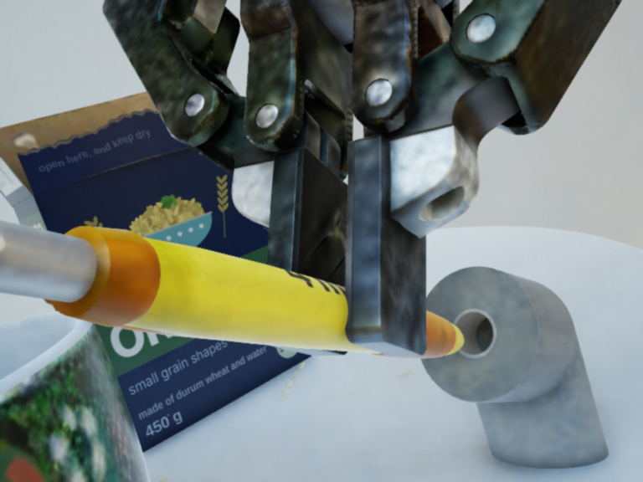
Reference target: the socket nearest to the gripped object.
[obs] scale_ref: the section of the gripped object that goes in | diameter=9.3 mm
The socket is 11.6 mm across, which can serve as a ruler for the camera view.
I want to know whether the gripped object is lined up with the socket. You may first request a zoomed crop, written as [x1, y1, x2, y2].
[380, 230, 530, 380]
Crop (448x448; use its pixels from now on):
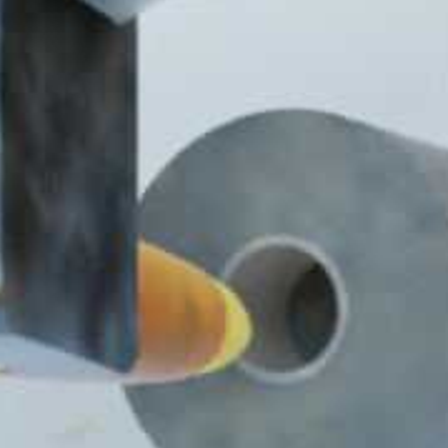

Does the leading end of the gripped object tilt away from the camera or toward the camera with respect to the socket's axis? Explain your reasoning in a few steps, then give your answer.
If it were straight, the gripped object would be seen about 29° from end-on
It's seen about 18° from end-on
Its rear end leans 29 - 18 = 11° toward the camera, so its leading end points away from the camera
Final answer: Away

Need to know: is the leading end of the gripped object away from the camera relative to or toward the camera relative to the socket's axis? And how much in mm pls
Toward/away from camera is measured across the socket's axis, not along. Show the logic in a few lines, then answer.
Leading end at (224, 329), socket at (278, 308)
Gap along the axis ≈ 5.6 mm
Pushed straight in, it lands at (254, 333)
Its miss has a component of 21.8 px away from the camera
Scale that way ≈ 9.95 px/mm
Offset = 21.8 / 9.95 = 2.2 mm
Final answer: Away, 2.2 mm

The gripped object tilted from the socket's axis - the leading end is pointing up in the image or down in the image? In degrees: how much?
Down, 1°
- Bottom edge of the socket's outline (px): (272, 372)
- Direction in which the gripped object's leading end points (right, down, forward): [0.48, 0.18, 0.86]
